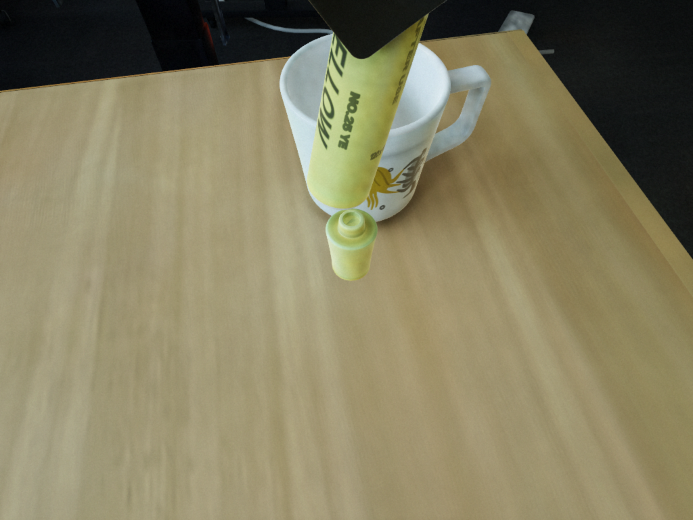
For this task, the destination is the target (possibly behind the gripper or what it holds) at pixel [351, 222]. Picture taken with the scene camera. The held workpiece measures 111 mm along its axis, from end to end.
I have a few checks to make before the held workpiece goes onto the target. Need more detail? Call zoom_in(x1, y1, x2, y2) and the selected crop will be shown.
zoom_in(220, 100, 450, 330)
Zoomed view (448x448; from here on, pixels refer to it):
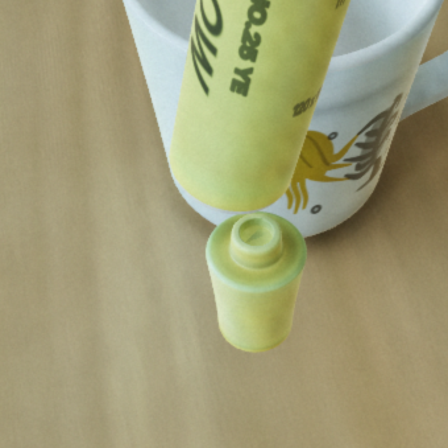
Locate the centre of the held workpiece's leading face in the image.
[229, 169]
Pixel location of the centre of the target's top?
[256, 238]
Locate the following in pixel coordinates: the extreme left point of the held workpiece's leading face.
[168, 161]
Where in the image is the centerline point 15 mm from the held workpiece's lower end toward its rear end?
[248, 93]
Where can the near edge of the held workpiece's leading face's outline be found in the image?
[229, 217]
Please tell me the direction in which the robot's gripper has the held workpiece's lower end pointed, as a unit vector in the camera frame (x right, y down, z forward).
[-0.18, 0.53, 0.83]
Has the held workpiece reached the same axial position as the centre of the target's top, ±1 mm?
No
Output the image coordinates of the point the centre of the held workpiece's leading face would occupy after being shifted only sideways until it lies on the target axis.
[258, 124]
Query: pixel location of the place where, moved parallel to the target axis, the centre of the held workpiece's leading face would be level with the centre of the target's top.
[232, 279]
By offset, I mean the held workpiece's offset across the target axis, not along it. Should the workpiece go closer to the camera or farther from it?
Farther
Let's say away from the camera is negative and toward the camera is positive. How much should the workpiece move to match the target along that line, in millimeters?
-9.1 mm
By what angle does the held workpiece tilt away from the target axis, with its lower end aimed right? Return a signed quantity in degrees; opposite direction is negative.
-11
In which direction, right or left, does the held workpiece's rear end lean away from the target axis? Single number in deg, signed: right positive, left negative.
11
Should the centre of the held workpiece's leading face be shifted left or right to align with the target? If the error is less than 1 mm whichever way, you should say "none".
Right
